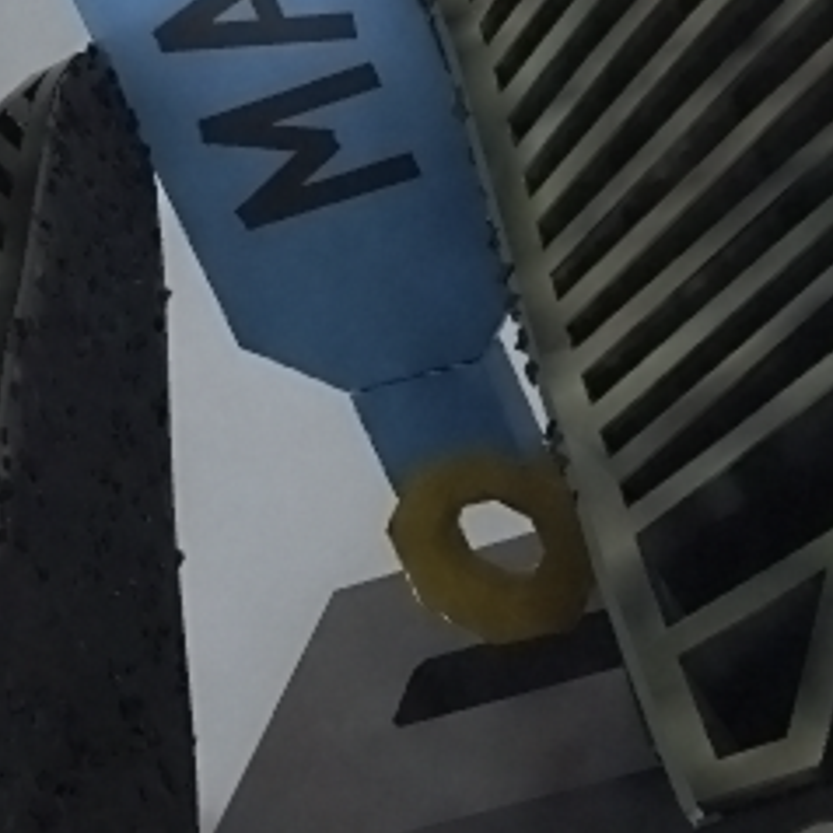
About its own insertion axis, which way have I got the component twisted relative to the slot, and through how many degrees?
Clockwise, through 10 degrees.
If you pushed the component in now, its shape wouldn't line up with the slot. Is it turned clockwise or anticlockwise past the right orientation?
It's turned clockwise past it.
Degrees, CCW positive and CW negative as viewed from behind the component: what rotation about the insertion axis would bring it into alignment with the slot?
10°
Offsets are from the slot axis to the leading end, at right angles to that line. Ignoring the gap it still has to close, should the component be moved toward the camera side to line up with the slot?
No
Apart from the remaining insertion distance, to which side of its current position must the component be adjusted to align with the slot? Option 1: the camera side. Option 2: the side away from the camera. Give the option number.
2
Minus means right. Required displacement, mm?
1.7 mm
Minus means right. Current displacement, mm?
-1.7 mm
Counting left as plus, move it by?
1.7 mm
